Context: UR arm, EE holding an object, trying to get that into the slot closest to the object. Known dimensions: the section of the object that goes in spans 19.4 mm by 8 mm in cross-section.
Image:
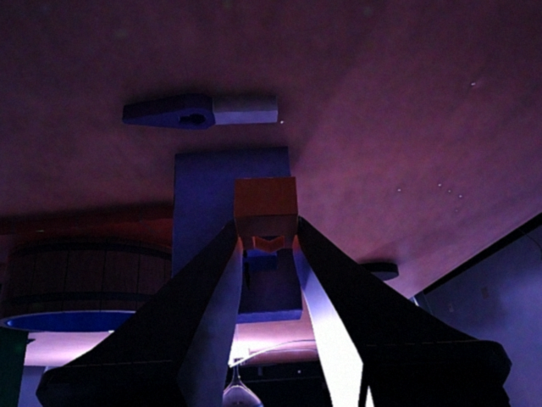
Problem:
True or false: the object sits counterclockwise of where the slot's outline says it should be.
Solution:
False.

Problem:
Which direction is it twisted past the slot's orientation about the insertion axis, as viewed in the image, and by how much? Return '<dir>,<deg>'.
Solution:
clockwise,2

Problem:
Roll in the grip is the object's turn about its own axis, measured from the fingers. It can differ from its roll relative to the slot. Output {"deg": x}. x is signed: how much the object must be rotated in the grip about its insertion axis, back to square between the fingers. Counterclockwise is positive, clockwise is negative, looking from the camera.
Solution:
{"deg": 2}

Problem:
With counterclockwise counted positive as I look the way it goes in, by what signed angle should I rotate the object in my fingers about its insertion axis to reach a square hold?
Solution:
2°

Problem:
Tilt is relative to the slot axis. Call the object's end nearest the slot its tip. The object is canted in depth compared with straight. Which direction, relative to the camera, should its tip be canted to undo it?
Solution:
Away from the camera
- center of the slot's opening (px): [249, 258]
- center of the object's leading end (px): [270, 249]
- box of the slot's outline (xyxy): [221, 243, 277, 273]
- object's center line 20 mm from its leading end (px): [268, 225]
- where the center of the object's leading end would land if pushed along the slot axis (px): [270, 256]
